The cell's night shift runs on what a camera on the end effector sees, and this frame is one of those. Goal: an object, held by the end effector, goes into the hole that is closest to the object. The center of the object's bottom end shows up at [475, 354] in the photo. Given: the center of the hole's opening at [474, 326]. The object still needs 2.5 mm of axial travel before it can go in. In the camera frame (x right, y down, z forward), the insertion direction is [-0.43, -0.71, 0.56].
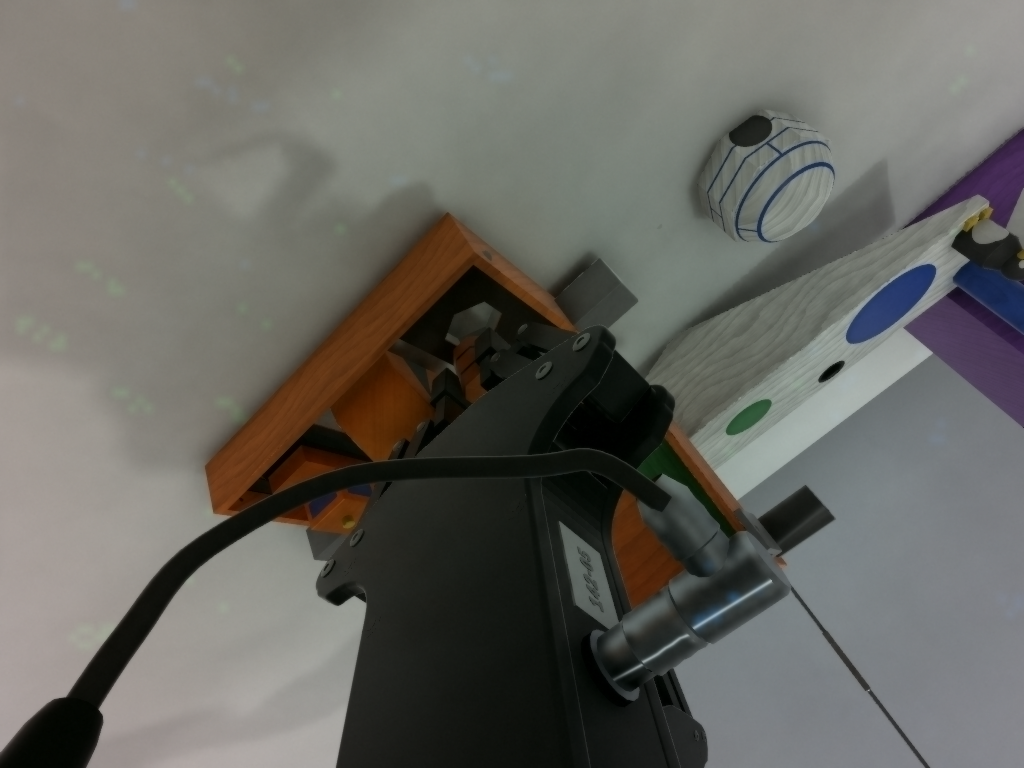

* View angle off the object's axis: 35.6 deg
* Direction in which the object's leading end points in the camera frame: [-0.24, -0.59, 0.77]
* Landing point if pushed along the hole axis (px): [472, 349]
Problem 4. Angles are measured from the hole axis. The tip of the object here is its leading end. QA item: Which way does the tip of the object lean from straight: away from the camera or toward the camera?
The tip leans 16.6° away from the camera.
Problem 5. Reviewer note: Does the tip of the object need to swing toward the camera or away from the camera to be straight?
The tip needs to swing 16.6° toward the camera.
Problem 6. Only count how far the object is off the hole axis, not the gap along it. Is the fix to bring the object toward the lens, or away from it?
Toward the lens, 9 mm.
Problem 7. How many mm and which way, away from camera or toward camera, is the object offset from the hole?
9 mm away from the camera.
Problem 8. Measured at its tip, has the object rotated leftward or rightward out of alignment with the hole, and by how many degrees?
Rightward, 6.1°
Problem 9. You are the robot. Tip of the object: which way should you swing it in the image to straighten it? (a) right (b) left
b
